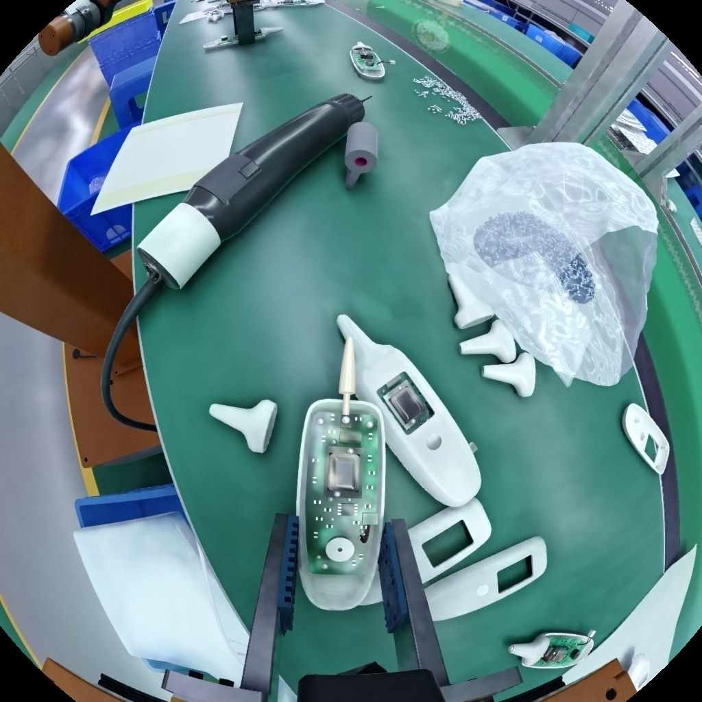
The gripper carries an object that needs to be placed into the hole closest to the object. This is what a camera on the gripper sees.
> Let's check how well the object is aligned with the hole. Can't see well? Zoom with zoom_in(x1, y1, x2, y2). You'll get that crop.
zoom_in(210, 90, 560, 440)
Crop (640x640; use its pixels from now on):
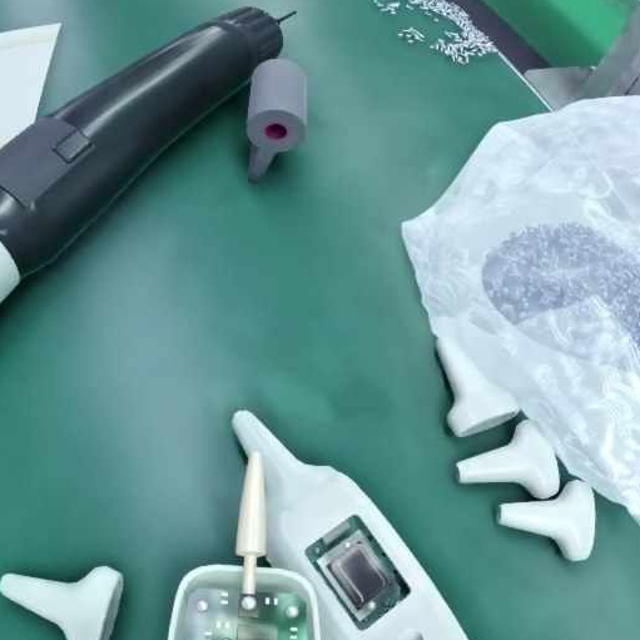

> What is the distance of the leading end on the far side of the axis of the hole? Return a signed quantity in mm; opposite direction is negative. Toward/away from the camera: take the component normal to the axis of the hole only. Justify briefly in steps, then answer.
Leading end at (255, 453), hole at (276, 131)
Gap along the axis ≈ 118.4 mm
Pushed straight in, it lands at (275, 124)
Its miss has a component of 7.5 px towards the camera
Scale that way ≈ 2.11 px/mm
Offset = 7.5 / 2.11 = 3.6 mm
Answer: -3.6

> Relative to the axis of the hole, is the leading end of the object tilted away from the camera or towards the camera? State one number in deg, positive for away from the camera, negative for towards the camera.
5
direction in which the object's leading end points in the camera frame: [0.05, -0.94, 0.33]
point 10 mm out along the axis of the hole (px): (275, 149)
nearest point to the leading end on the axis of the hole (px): (257, 458)
